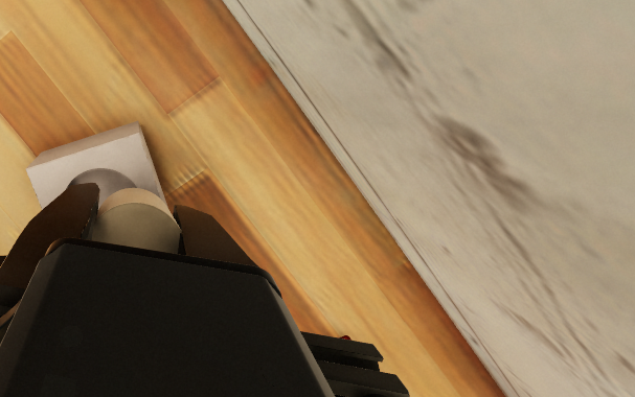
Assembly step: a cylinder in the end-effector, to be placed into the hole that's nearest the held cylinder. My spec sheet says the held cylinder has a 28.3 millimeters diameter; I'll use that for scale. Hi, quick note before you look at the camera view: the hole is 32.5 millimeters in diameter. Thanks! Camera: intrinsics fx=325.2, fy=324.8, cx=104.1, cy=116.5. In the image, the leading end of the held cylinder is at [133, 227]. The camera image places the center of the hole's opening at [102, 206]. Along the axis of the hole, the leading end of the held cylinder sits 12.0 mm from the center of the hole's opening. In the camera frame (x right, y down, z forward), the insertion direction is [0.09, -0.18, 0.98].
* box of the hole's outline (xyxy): [62, 168, 143, 243]
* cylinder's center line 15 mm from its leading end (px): [134, 239]
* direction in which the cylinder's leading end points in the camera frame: [0.07, 0.08, 0.99]
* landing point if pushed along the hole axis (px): [133, 211]
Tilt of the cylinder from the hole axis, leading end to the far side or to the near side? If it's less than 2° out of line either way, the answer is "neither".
far side
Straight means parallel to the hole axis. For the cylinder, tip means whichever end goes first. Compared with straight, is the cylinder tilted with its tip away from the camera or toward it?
It's tilted with its tip away from the camera.
